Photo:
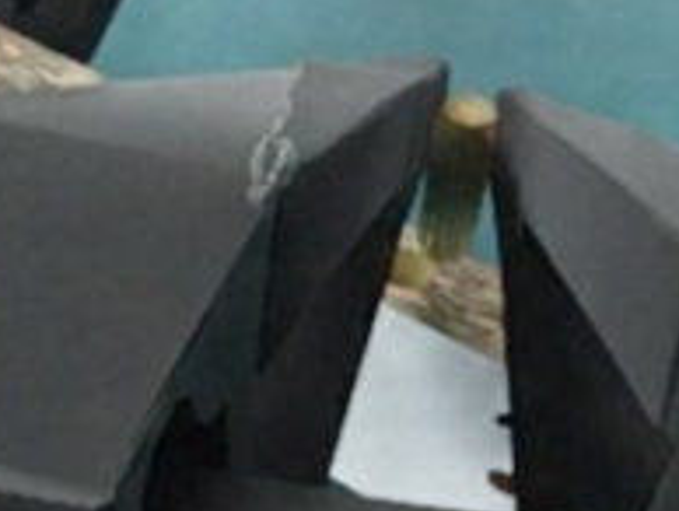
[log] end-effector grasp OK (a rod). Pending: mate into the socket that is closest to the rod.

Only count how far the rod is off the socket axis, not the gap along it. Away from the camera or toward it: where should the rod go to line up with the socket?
Away from it

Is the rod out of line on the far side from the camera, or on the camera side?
On the camera side, 1.7 mm.

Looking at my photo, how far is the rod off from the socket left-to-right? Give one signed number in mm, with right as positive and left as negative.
+4.6 mm

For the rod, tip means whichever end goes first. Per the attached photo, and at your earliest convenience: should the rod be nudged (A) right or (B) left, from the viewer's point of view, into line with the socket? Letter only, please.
B

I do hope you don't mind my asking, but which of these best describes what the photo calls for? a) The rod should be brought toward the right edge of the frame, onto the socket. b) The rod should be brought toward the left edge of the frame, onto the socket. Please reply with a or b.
b
